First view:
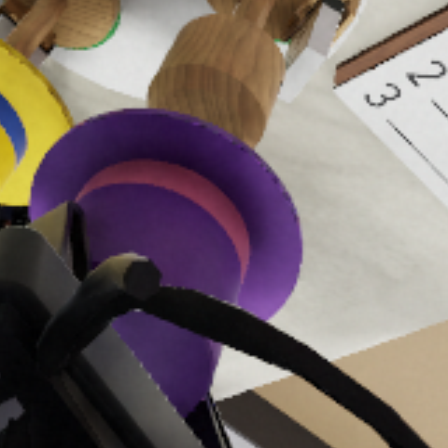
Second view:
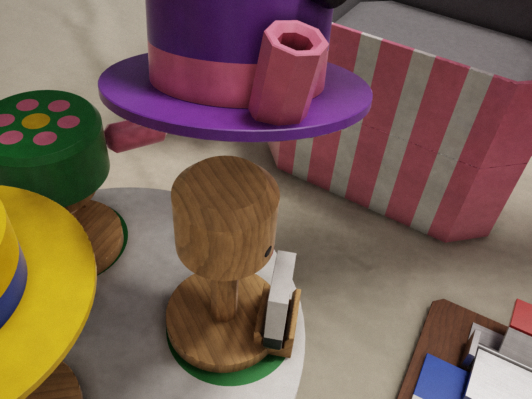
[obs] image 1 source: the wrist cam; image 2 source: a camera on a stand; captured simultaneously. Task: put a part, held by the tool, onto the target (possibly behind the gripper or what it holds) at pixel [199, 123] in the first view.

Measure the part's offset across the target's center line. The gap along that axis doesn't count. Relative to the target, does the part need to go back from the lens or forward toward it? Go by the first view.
Forward toward the lens, 3.5 mm.
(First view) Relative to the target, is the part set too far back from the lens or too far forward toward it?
Too far back from the lens, 3.5 mm.
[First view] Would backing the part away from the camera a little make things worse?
Yes
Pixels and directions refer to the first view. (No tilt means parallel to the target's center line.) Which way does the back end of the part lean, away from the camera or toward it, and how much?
Toward the camera, 14 degrees.
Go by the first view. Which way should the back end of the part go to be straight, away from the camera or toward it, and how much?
Away from the camera, 14 degrees.
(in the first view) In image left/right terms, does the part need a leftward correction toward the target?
Yes
